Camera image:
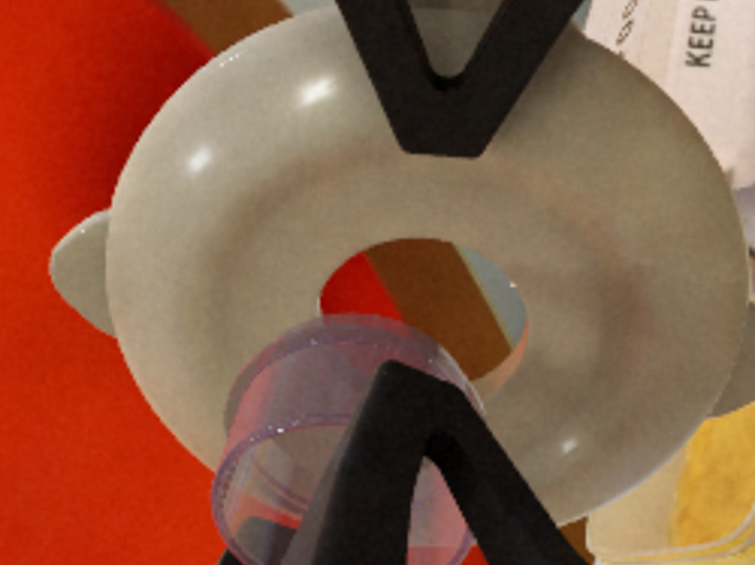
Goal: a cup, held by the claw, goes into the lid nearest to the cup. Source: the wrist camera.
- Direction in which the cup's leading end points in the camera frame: [0.06, -0.53, 0.85]

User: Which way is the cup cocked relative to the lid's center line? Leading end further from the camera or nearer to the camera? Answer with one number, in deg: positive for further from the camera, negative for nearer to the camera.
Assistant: 1
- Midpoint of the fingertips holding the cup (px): (342, 459)
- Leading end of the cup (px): (359, 404)

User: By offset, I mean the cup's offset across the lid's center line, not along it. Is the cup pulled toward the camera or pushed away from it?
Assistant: pulled

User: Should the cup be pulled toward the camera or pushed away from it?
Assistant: pushed
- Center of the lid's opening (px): (419, 348)
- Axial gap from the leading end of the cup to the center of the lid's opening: 24.5 mm

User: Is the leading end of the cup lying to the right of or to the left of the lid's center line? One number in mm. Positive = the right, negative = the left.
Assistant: -9.9

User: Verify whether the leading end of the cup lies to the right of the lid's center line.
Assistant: No
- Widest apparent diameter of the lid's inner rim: 444 px
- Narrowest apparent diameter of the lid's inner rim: 355 px
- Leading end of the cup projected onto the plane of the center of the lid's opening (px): (373, 325)
